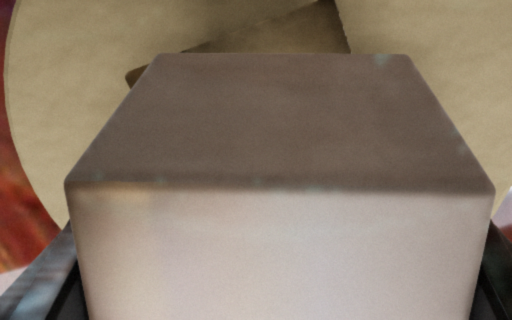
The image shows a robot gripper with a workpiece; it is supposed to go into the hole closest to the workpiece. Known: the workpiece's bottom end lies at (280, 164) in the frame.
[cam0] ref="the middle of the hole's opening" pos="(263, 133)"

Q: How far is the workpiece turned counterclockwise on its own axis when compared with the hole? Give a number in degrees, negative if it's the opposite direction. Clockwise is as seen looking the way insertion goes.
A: -21
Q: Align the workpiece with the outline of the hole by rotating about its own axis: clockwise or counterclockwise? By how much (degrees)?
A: 21 degrees counterclockwise
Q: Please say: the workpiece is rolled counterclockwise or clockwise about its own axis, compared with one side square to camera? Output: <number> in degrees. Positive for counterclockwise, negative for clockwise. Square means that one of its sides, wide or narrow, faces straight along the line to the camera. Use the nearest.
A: 1
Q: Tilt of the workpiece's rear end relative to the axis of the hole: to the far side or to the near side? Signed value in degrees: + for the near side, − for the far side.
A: 1
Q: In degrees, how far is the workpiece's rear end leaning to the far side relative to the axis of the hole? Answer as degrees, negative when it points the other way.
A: -1
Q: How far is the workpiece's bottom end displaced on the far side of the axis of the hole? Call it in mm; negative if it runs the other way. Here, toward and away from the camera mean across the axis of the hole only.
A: -0.3
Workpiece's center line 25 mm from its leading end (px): (278, 221)
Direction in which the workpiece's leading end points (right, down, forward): [0.05, -0.46, 0.89]
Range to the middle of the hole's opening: 15.2 cm
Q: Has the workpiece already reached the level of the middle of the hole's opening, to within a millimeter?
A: No
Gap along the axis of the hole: 17.7 mm
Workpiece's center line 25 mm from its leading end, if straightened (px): (278, 222)
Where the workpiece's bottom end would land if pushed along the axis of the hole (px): (281, 133)
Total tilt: 1 degree
